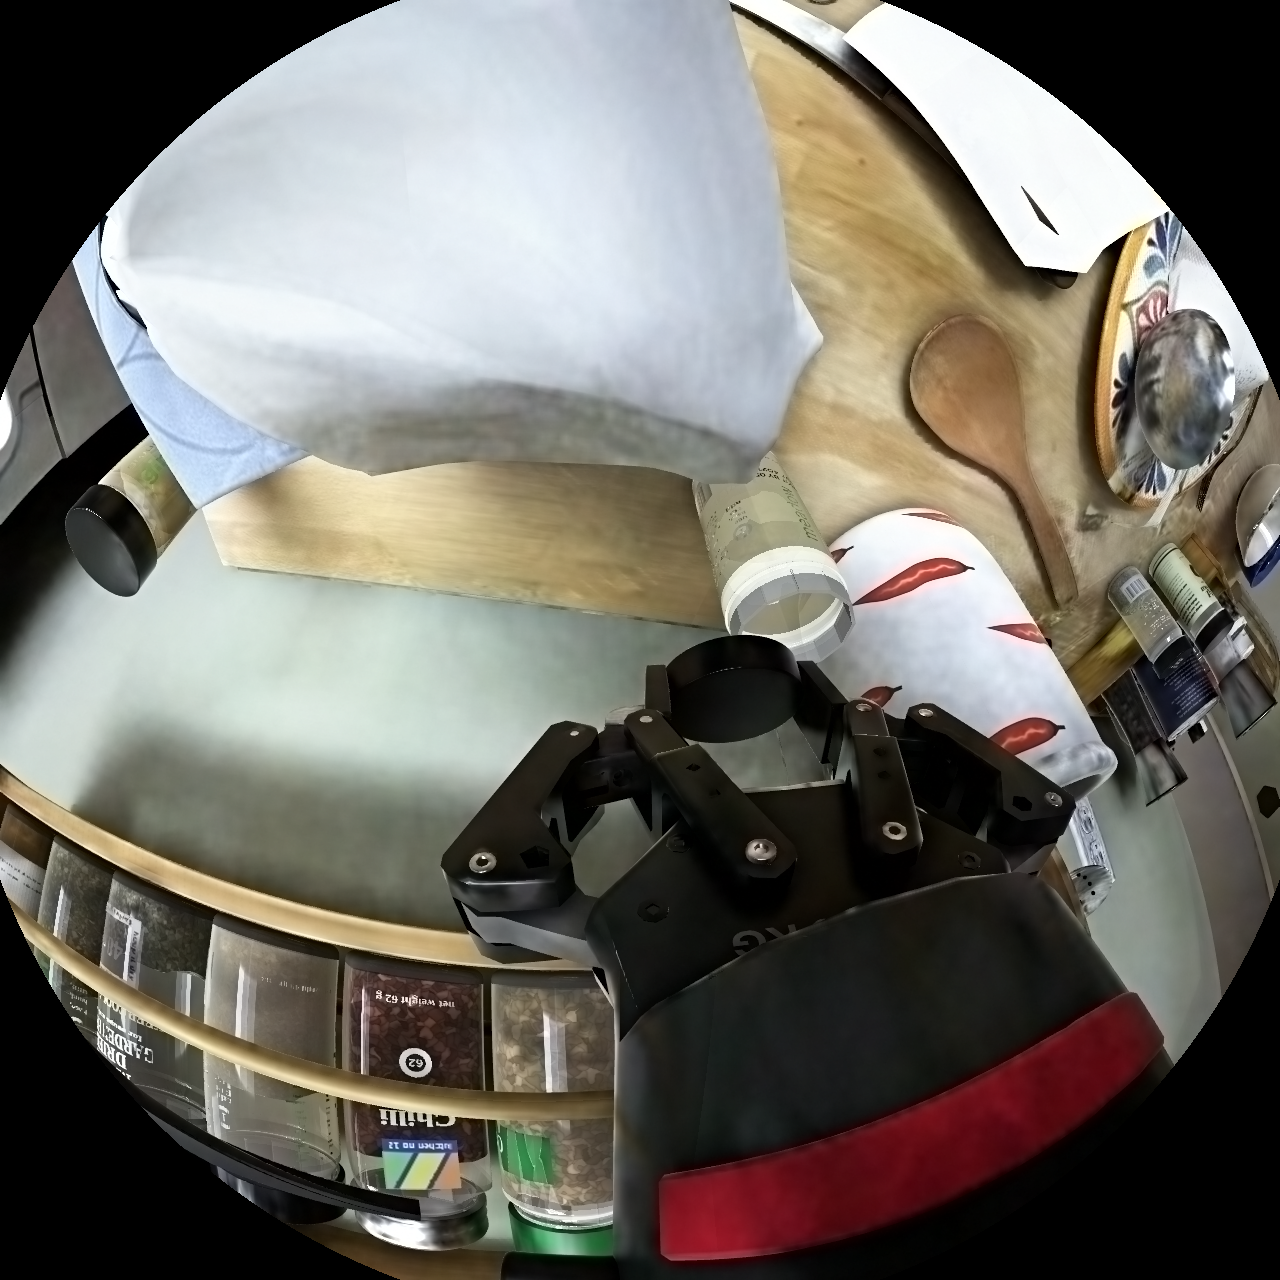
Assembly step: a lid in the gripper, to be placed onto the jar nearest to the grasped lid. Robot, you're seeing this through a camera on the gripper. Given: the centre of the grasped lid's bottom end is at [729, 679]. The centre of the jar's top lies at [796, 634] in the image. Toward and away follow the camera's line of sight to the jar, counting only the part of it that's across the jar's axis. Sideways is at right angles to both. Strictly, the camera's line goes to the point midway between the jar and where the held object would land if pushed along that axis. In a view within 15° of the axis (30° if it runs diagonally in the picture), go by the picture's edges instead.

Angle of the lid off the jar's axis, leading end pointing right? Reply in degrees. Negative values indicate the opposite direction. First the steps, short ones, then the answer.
Leading end at [729, 679]
10 mm back along its center line: [733, 702]
If it were straight, that would be at [733, 703]
The difference has a component of 0.3 px left
At about 2.83 px/mm, that's 0.3 / 2.83 = 0.1 mm
Its tail end leans asin(0.1 / 10) = 1° that way, so its leading end points right
Final answer: 1
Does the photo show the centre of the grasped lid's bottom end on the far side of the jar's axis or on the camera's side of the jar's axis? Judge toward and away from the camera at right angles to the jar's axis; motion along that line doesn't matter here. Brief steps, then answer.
Leading end at [729, 679], jar at [796, 634]
Gap along the axis ≈ 4.1 mm
Pushed straight on, it lands at [727, 670]
Its miss has a component of 16.1 px away from the camera
Scale that way ≈ 1.63 px/mm
Offset = 16.1 / 1.63 = 9.9 mm
Final answer: Far side
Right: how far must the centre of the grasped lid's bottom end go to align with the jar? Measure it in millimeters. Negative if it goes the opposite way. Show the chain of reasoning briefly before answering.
Leading end at [729, 679], jar at [796, 634]
Gap along the axis ≈ 4.1 mm
Pushed straight on, it lands at [727, 670]
Its miss has a component of 76.4 px left
Scale that way ≈ 2.78 px/mm
Offset = 76.4 / 2.78 = 27.5 mm
Final answer: 27.5
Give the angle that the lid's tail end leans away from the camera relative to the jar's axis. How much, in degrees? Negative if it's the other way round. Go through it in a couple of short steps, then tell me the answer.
Leading end at [729, 679]
10 mm back along its center line: [733, 702]
If it were straight, that would be at [733, 703]
The difference has a component of 0.3 px towards the camera
At about 1.46 px/mm, that's 0.3 / 1.46 = 0.2 mm
Its tail end leans asin(0.2 / 10) = 1° that way, so its leading end points away from the camera
Final answer: -1
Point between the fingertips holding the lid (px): [728, 684]
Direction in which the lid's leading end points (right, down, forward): [-0.04, -0.76, 0.65]
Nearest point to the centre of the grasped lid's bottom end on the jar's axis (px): [799, 643]
